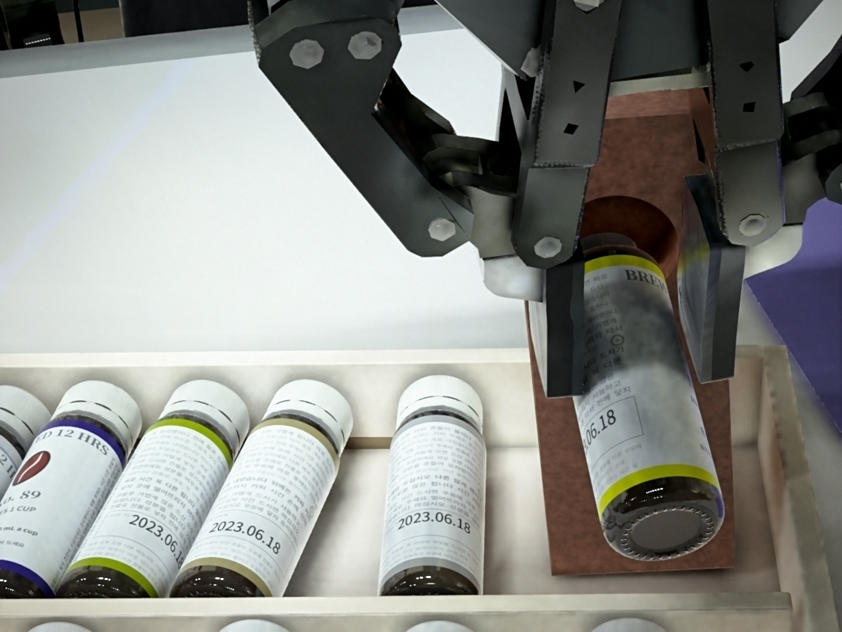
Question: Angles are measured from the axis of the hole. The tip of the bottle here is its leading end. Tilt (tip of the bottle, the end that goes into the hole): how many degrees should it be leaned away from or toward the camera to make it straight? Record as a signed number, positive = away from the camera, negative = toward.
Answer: 17°
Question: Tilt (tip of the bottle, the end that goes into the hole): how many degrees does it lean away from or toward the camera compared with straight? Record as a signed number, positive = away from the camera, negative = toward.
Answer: -17°
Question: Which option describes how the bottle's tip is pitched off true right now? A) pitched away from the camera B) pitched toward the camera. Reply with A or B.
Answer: B
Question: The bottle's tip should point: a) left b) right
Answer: b
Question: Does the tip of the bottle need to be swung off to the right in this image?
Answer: Yes.
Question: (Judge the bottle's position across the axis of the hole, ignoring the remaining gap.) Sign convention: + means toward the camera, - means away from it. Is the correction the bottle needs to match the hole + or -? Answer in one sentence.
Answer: The correction is -.
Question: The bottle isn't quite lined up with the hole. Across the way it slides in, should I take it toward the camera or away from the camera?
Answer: away
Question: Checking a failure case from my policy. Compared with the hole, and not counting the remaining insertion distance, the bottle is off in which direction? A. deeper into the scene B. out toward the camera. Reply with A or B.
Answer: B
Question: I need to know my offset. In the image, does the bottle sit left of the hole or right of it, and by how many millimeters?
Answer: Left of it, 3.5 mm
